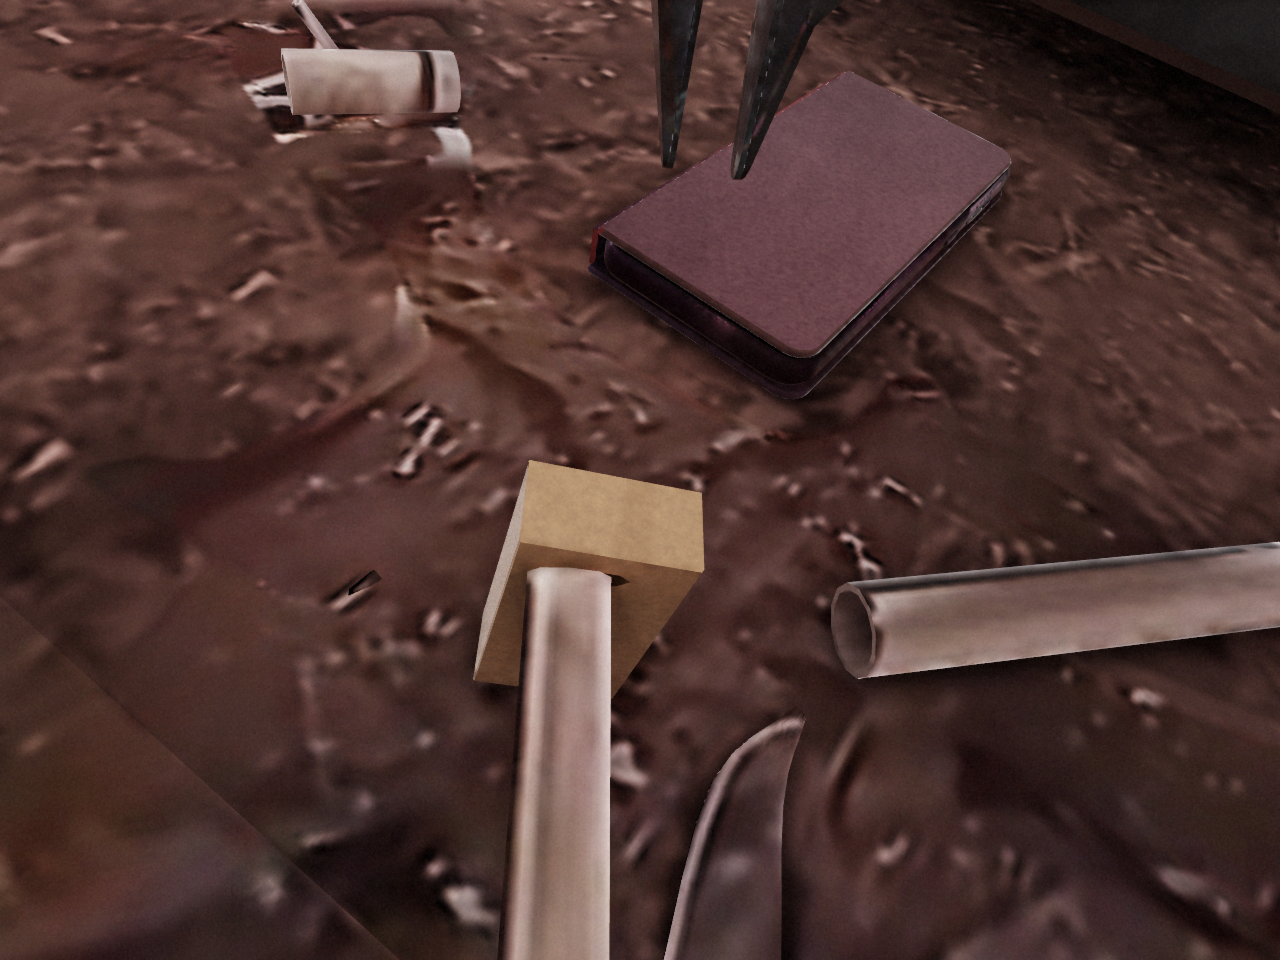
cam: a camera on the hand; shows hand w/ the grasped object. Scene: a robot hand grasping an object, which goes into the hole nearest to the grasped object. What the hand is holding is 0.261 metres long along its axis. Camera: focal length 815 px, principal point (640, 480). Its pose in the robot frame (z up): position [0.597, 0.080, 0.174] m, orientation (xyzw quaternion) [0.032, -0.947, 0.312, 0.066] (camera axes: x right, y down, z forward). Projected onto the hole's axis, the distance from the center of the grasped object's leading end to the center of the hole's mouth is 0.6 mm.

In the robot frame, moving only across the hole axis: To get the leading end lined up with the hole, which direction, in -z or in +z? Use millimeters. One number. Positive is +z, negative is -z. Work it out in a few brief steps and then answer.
Move right ≈ 3.0 mm, along [-1.00, 0.00, 0.05]
Move away from the camera ≈ 2.1 mm, along [-0.05, 0.00, -1.00]
z: 3.0 × 0.05 + 2.1 × -1.0 = -2.0 mm
=> -2.0
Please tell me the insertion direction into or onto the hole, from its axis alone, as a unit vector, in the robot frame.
[0.00, -1.00, 0.00]
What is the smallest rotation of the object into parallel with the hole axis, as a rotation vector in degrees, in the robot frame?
[-1, 0, -2]
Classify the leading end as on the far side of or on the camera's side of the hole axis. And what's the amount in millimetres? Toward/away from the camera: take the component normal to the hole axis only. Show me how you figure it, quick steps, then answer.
Leading end at (569, 574), hole at (586, 578)
Gap along the axis ≈ 0.6 mm
Pushed straight in, it lands at (569, 570)
Its miss has a component of 6.3 px towards the camera
Scale that way ≈ 2.97 px/mm
Offset = 6.3 / 2.97 = 2.1 mm
=> Camera's side, 2.1 mm
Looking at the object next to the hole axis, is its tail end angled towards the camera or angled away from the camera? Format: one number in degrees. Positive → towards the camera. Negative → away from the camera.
1
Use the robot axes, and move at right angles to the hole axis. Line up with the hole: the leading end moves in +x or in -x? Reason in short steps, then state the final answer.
Move right ≈ 3.0 mm, along [-1.00, 0.00, 0.05]
Move away from the camera ≈ 2.1 mm, along [-0.05, 0.00, -1.00]
x: 3.0 × -1.0 + 2.1 × -0.05 = -3.1 mm
=> -x
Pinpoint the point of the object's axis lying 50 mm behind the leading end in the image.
(555, 907)
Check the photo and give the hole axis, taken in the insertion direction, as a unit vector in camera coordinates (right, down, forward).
[0.02, -0.80, 0.60]
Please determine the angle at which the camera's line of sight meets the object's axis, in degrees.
59 degrees
